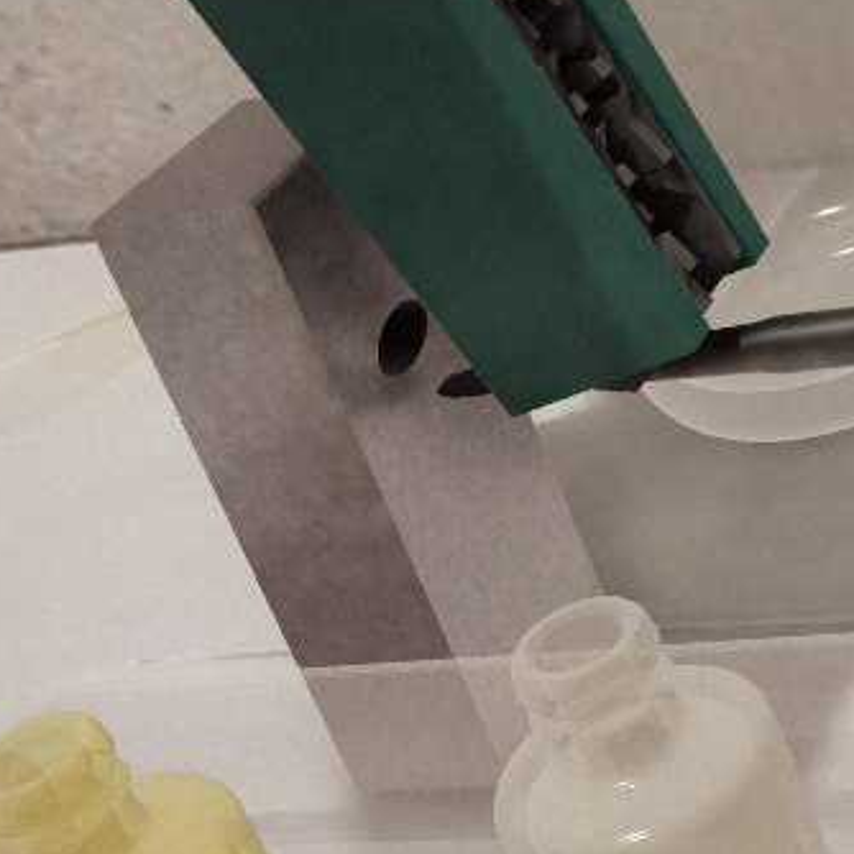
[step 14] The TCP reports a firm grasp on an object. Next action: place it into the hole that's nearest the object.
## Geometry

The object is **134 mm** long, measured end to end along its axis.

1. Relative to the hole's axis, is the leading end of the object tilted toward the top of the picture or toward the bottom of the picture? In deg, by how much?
Down, 1°
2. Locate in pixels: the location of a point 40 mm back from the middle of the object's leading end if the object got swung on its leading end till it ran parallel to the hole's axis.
(781, 351)
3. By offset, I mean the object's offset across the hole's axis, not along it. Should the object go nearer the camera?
Yes
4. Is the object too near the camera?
No
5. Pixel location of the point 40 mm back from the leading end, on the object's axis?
(779, 345)
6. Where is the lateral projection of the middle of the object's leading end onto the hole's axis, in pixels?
(421, 335)
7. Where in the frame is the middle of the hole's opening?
(402, 337)
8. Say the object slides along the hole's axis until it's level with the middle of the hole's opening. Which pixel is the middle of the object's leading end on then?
(426, 386)
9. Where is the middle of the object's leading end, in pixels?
(445, 384)
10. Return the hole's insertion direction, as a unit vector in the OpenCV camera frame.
[-0.92, 0.10, 0.38]
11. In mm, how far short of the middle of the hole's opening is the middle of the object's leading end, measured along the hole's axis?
2.4 mm
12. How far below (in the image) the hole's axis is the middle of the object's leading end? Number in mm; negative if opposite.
5.4
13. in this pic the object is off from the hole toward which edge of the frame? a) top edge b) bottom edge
b
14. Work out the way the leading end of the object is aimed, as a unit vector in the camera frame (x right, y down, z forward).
[-0.91, 0.11, 0.39]
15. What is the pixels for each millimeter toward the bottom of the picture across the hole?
9.6
